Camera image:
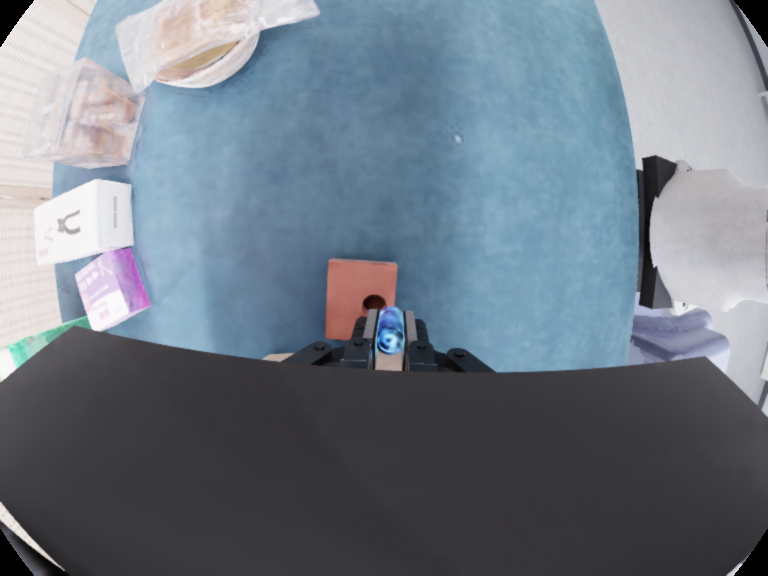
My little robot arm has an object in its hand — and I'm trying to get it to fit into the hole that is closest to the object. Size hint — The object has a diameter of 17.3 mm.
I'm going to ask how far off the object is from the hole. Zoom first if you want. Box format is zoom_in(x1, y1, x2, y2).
zoom_in(350, 270, 450, 370)
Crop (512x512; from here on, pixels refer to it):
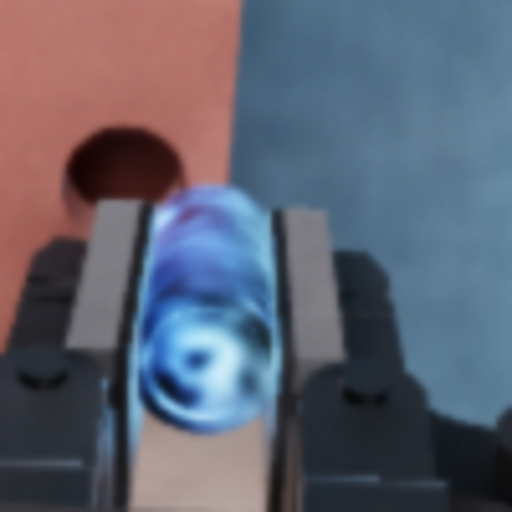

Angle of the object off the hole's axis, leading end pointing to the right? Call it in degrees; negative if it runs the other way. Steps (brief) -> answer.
Leading end at [210, 246]
30 mm back along its center line: [206, 336]
If it were straight, that would be at [226, 313]
The difference has a component of 20.0 px to the left
At about 8.82 px/mm, that's 20.0 / 8.82 = 2.3 mm
Its rear end leans asin(2.3 / 30) = 4° that way, so its leading end points to the right
=> +4

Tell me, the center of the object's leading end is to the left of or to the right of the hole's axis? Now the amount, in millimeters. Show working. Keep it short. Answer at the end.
Leading end at [210, 246], hole at [124, 187]
Gap along the axis ≈ 25.2 mm
Pushed straight in, it lands at [199, 202]
Its miss has a component of 75.0 px to the right
Scale that way ≈ 6.84 px/mm
Offset = 75.0 / 6.84 = 11.0 mm
=> Right, 11.0 mm

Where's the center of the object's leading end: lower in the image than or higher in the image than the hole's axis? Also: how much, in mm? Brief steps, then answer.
Leading end at [210, 246], hole at [124, 187]
Gap along the axis ≈ 25.2 mm
Pushed straight in, it lands at [199, 202]
Its miss has a component of 15.8 px toward the bottom of the picture
Scale that way ≈ 6.66 px/mm
Offset = 15.8 / 6.66 = 2.4 mm
=> Lower, 2.4 mm

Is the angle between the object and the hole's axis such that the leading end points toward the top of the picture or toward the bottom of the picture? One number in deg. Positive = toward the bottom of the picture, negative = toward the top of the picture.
-5

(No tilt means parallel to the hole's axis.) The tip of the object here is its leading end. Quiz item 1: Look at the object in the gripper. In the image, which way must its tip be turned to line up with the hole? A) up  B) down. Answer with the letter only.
B

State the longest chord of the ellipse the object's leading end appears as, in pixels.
132 px

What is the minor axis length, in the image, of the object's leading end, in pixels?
123 px

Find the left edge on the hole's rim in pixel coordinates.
[60, 188]

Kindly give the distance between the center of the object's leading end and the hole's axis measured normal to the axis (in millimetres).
11.2 mm

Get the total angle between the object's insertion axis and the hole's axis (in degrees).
7°
